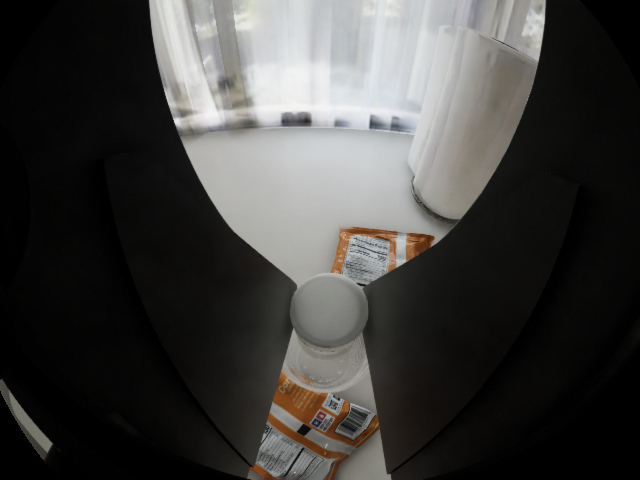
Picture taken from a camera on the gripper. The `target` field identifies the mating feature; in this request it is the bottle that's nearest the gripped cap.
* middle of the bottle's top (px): (326, 329)
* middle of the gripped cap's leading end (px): (328, 317)
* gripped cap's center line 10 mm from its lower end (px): (329, 311)
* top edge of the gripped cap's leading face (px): (328, 284)
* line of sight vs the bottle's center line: 12 deg
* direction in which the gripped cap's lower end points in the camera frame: [0.01, 0.52, 0.85]

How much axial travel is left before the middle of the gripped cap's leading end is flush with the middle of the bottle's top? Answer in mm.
Can't tell exactly when looking along the axis: roughly 15 to 28 mm. A look from the side would help.
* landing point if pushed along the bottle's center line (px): (327, 328)
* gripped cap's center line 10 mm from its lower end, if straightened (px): (329, 310)
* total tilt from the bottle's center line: 2 deg
